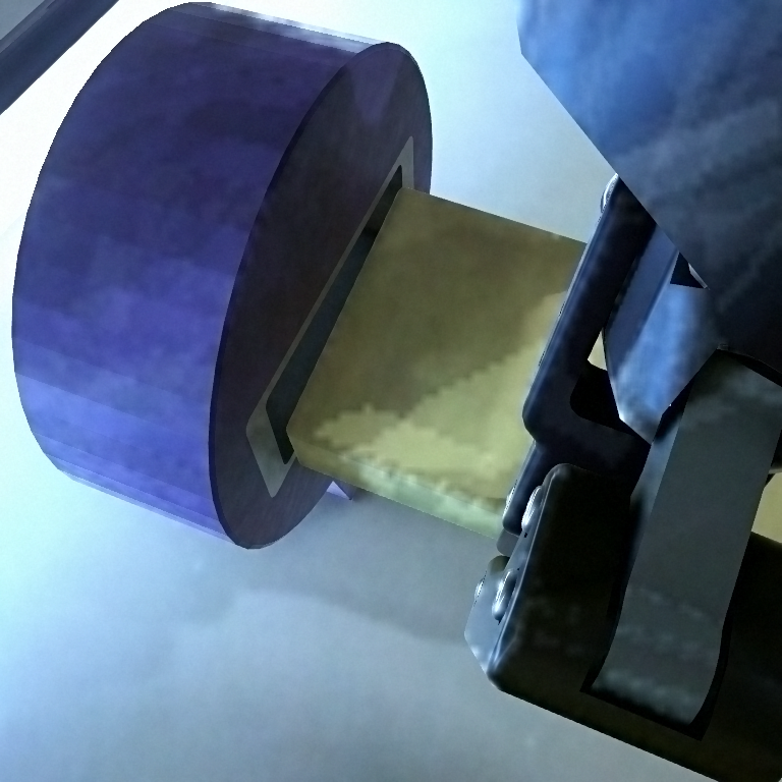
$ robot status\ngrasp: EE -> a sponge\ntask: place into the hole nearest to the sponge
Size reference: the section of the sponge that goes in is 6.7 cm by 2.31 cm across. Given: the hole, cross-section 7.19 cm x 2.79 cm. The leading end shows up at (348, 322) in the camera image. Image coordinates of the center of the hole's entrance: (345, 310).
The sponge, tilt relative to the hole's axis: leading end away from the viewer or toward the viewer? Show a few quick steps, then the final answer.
Leading end at (348, 322)
30 mm back along its center line: (470, 364)
If it were straight, that would be at (470, 360)
The difference has a component of 1.2 px away from the viewer
At about 0.66 px/mm, that's 1.2 / 0.66 = 1.8 mm
Its tail end leans asin(1.8 / 30) = 3° that way, so its leading end points toward the viewer
So: toward
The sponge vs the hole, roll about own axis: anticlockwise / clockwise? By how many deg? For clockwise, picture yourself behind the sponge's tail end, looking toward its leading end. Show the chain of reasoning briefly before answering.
Across its leading end, its midline runs from (289, 449) to (401, 210)
Matched to the hole, that would run from (287, 440) to (400, 222)
So it's rolled about 8° anticlockwise
So: 8° anticlockwise
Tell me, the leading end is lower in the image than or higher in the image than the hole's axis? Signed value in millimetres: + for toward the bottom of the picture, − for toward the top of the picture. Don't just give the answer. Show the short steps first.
Leading end at (348, 322), hole at (345, 310)
Gap along the axis ≈ 0.9 mm
Pushed straight in, it lands at (345, 321)
Its miss has a component of 10.6 px toward the bottom of the picture
Scale that way ≈ 4.32 px/mm
Offset = 10.6 / 4.32 = 2.5 mm
So: 2.5
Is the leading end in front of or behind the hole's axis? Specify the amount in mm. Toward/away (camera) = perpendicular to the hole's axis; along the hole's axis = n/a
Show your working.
Leading end at (348, 322), hole at (345, 310)
Gap along the axis ≈ 0.9 mm
Pushed straight in, it lands at (345, 321)
Its miss has a component of 3.7 px away from the viewer
Scale that way ≈ 1.32 px/mm
Offset = 3.7 / 1.32 = 2.8 mm
So: 2.8 mm behind
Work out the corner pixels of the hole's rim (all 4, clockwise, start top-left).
(401, 160), (404, 241), (285, 468), (264, 404)
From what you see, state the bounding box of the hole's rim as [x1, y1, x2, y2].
[264, 160, 404, 468]
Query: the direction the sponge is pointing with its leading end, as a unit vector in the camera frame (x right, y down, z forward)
[-0.93, -0.33, 0.17]
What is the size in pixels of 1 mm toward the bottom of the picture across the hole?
4.4
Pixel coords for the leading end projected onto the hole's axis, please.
(348, 311)
